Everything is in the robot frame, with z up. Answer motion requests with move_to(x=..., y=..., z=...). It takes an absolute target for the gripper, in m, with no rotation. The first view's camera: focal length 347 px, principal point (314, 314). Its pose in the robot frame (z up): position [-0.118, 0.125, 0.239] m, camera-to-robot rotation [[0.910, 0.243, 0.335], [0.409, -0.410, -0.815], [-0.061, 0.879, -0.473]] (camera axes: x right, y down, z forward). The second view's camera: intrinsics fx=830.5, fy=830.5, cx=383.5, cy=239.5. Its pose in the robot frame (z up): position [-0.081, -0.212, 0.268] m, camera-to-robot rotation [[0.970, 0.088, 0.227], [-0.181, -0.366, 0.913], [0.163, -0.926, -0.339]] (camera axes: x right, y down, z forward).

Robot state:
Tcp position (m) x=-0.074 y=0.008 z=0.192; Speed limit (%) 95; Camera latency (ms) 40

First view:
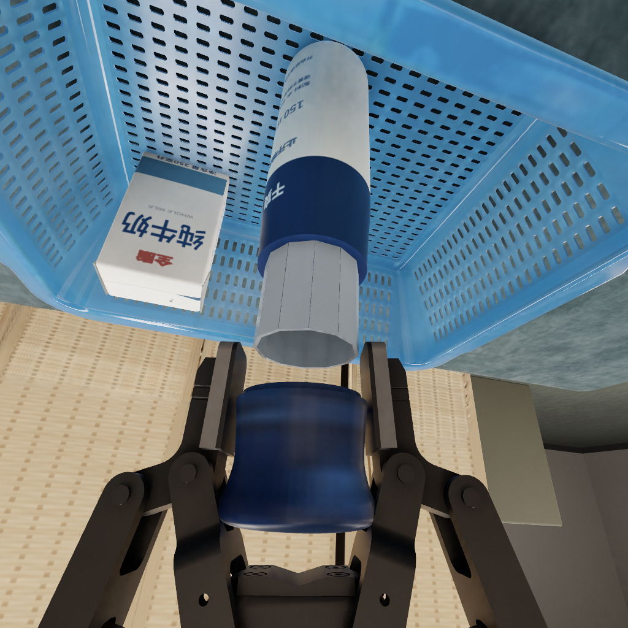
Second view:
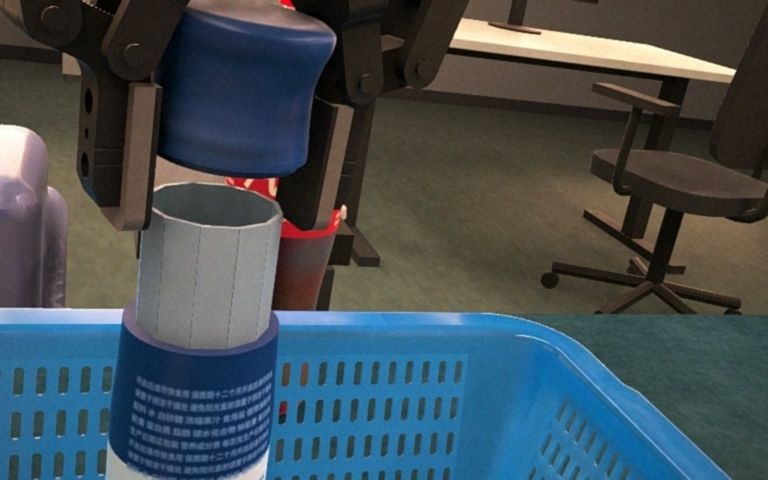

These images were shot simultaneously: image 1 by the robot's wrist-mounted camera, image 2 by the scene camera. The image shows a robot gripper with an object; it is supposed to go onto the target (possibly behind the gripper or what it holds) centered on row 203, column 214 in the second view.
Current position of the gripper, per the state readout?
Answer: x=-0.074 y=0.008 z=0.192

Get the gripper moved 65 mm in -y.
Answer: move_to(x=-0.074, y=-0.057, z=0.192)
